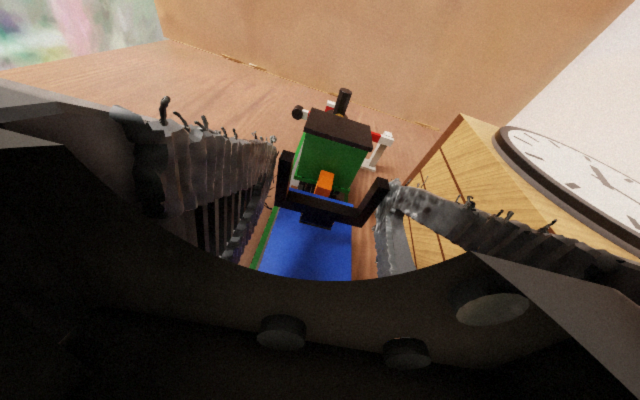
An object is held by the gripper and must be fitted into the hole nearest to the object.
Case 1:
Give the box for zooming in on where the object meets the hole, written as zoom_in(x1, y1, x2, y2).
zoom_in(270, 140, 410, 280)
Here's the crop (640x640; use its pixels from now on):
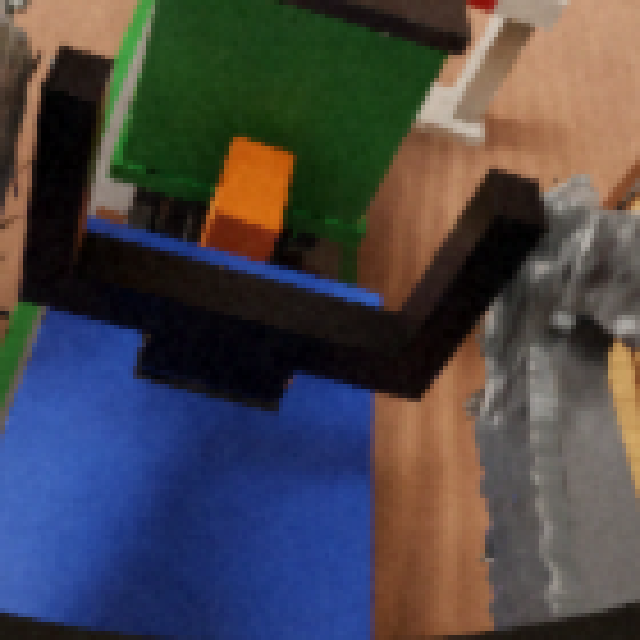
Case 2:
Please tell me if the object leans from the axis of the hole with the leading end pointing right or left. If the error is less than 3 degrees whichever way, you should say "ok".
ok
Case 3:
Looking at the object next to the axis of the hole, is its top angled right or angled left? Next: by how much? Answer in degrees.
left, 1 degree
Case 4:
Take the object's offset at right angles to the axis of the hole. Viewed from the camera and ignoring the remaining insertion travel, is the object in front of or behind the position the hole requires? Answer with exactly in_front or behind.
in_front
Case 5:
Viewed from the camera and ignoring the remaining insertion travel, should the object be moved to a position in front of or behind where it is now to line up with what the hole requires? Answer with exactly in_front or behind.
behind
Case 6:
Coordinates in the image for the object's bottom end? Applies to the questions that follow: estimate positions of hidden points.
(210, 369)
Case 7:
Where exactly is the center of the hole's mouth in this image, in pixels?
(211, 365)
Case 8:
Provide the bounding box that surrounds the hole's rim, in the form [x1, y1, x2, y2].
[140, 325, 277, 406]
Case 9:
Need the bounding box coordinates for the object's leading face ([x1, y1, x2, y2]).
[138, 331, 279, 407]
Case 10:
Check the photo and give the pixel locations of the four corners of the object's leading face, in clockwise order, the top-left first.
(148, 331), (279, 365), (274, 407), (138, 373)
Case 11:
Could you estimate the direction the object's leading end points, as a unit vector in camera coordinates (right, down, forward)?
[-0.24, 0.64, 0.72]
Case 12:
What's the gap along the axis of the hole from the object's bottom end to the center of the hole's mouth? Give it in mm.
14.6 mm
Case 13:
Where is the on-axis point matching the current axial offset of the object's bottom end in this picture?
(234, 310)
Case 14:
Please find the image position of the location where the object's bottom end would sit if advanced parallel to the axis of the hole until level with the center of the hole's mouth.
(188, 422)
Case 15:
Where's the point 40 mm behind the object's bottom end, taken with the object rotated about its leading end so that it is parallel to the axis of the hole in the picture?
(299, 158)
